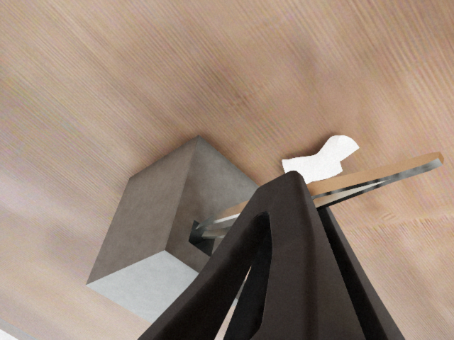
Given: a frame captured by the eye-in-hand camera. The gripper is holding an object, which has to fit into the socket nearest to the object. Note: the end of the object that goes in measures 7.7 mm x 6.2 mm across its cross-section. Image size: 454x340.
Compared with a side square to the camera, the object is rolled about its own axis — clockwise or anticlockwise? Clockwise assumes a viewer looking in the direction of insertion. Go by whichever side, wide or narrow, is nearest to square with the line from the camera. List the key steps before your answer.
Across its leading end, its midline runs from [196, 226] to [205, 236]
Square to the camera, that would run from [198, 224] to [203, 238]
So it's rolled about 32° anticlockwise
Answer: anticlockwise

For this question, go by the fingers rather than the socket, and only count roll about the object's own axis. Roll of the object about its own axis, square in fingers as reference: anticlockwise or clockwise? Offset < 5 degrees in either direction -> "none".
clockwise

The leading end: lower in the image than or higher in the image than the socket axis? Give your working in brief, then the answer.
Leading end at [201, 231], socket at [202, 238]
Gap along the axis ≈ 1.4 mm
Pushed straight in, it lands at [198, 232]
Its miss has a component of 6.9 px toward the top of the picture
Scale that way ≈ 3.0 px/mm
Offset = 6.9 / 3.0 = 2.3 mm
Answer: higher

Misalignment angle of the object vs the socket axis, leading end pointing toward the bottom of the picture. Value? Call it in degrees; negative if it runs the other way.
-5

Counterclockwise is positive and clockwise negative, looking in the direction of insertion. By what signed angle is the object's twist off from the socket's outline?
-14°

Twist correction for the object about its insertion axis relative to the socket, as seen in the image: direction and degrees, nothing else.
counterclockwise 14°

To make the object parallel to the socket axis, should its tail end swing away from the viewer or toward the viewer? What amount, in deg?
7 degrees away

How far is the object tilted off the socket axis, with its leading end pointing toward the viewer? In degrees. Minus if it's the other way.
-7

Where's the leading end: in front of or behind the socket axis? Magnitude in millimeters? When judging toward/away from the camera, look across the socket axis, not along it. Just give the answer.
0.8 mm in front

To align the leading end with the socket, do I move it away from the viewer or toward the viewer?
away
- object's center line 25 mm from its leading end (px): [254, 215]
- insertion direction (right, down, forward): [-0.71, 0.38, 0.59]
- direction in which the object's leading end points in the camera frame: [-0.67, 0.28, 0.69]
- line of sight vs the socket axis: 48 degrees
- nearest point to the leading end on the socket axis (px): [205, 237]
